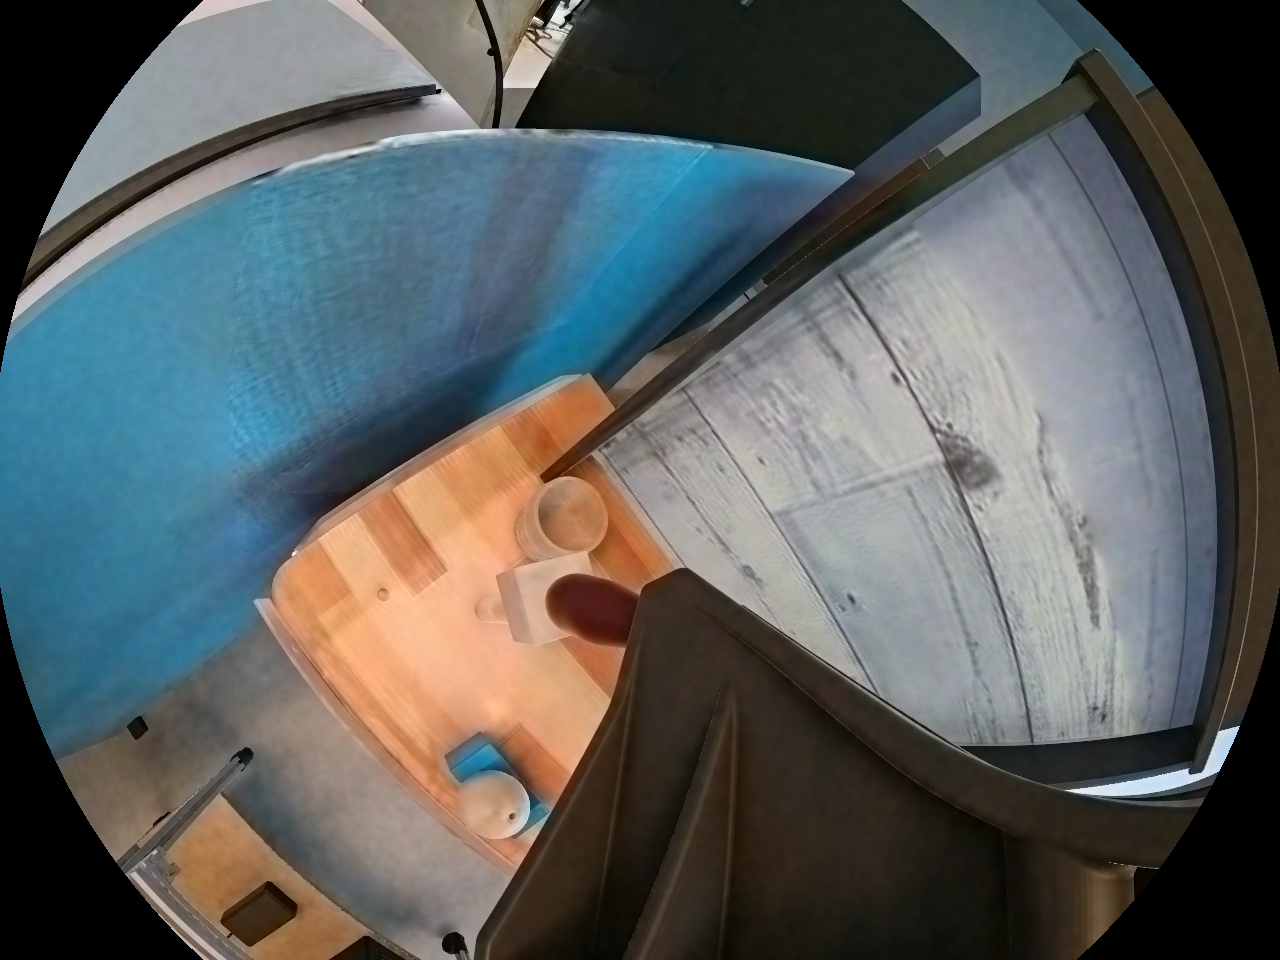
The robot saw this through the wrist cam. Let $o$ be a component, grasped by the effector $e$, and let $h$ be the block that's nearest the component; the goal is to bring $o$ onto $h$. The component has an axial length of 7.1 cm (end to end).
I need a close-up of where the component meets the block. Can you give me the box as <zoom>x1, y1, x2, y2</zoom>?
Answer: <zoom>460, 470, 680, 690</zoom>
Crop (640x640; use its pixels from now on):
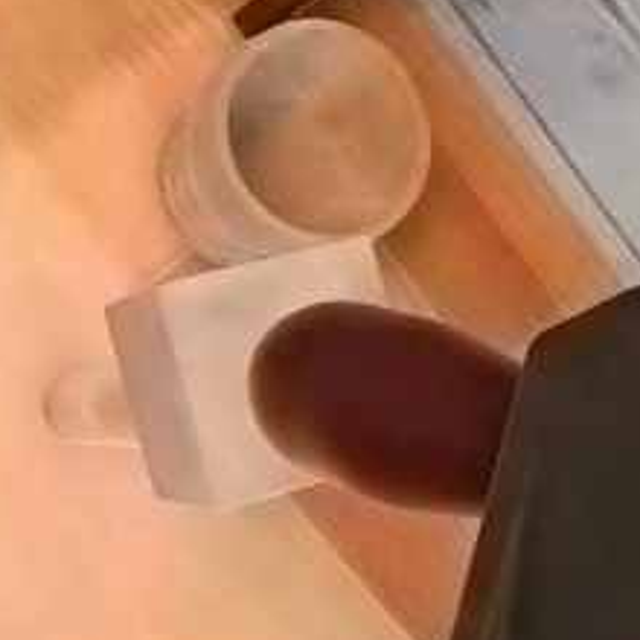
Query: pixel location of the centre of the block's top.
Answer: x=297, y=368
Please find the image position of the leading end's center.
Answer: x=311, y=379
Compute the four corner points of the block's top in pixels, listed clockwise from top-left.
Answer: x=154, y=282, x=370, y=230, x=431, y=445, x=220, y=514
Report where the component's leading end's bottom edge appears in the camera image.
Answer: x=315, y=453
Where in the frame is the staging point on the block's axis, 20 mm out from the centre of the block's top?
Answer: x=364, y=359
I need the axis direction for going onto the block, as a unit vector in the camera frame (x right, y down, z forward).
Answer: [-0.51, 0.28, 0.82]
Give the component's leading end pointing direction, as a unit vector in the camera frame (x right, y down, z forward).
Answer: [-0.58, 0.08, 0.81]
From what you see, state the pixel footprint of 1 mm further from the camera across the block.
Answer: 7.8
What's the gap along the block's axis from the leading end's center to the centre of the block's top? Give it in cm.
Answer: 1.5 cm
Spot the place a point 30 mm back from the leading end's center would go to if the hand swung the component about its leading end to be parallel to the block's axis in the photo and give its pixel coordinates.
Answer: x=438, y=365
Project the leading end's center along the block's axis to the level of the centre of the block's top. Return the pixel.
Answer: x=264, y=384
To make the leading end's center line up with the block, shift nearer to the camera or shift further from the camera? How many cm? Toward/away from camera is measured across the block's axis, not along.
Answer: further, 0.4 cm
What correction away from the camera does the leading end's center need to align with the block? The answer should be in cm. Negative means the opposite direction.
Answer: 0.4
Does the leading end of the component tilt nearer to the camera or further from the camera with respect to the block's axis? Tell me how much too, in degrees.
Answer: nearer, 4°
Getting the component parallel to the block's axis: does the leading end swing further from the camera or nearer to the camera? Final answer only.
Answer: further
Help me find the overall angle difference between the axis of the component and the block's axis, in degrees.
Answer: 12°
